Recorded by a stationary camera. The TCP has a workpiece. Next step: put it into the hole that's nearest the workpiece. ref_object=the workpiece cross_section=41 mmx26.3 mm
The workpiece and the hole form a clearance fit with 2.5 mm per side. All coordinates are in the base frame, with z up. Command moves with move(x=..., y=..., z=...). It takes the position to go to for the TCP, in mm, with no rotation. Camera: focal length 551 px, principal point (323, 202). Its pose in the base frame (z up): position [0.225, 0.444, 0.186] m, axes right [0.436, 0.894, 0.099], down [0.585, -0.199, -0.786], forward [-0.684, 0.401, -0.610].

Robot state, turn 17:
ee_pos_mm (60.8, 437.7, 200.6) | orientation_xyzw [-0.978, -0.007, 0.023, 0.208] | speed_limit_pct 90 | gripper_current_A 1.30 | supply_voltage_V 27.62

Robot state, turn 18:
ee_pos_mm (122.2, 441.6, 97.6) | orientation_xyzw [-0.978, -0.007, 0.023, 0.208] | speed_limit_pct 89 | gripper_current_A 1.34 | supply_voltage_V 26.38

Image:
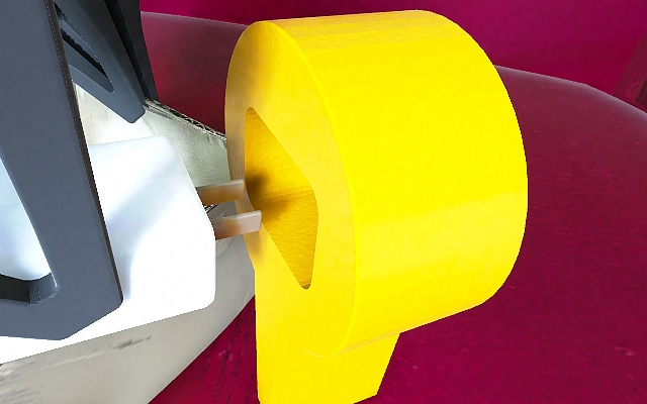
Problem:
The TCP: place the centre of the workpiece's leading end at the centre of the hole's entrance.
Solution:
move(x=123.4, y=447.4, z=99.8)
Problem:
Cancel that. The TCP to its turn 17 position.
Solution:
move(x=60.8, y=437.7, z=200.6)
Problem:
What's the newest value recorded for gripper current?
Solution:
1.34 A
